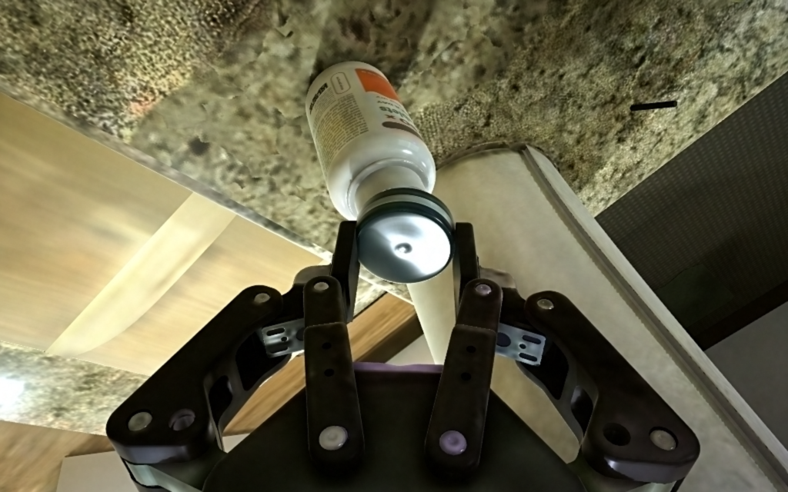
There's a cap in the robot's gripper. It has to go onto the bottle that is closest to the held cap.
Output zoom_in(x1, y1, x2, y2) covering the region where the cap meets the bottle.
zoom_in(320, 120, 490, 290)
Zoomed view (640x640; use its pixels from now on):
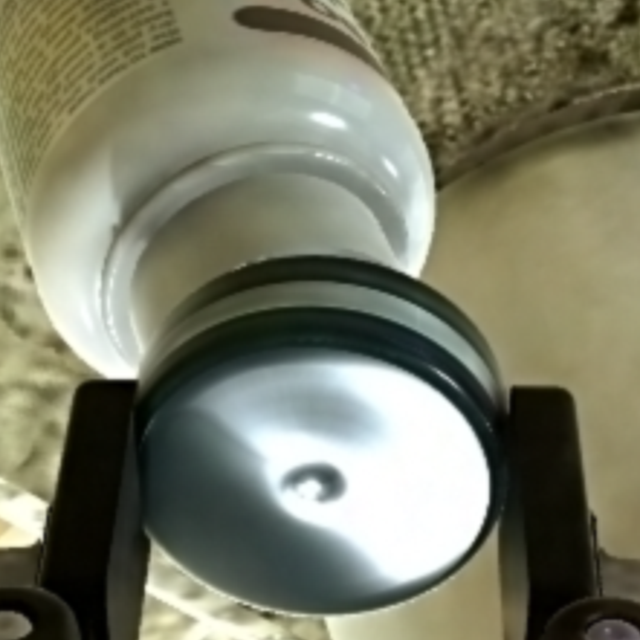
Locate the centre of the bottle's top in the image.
(291, 360)
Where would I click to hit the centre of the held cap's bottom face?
(320, 406)
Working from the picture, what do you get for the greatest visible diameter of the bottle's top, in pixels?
280
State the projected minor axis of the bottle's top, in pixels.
204
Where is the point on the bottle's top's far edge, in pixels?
(330, 450)
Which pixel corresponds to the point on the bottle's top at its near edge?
(248, 260)
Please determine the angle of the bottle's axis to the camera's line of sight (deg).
43
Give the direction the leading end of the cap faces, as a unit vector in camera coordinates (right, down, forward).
[0.07, -0.65, 0.75]
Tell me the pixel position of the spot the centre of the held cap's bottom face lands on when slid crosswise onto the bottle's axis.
(316, 418)
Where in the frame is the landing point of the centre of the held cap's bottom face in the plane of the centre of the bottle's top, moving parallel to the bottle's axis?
(295, 348)
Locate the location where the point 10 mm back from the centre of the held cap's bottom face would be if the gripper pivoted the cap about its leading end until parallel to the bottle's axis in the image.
(347, 468)
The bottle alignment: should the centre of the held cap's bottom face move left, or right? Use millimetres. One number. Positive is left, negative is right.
0.9
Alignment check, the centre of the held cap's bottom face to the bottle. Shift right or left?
left
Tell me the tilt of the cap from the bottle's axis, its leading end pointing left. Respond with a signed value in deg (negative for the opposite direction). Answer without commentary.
-17
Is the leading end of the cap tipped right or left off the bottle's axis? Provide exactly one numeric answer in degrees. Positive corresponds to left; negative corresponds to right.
-17
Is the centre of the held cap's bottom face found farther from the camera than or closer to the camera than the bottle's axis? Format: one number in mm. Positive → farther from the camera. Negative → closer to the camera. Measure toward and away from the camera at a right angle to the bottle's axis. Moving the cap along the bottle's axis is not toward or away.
-1.5
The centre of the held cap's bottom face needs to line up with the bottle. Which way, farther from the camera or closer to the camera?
farther
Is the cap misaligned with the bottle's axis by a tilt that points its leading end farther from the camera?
yes
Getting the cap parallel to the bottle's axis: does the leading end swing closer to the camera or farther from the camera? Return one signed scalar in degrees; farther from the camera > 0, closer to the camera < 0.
-9
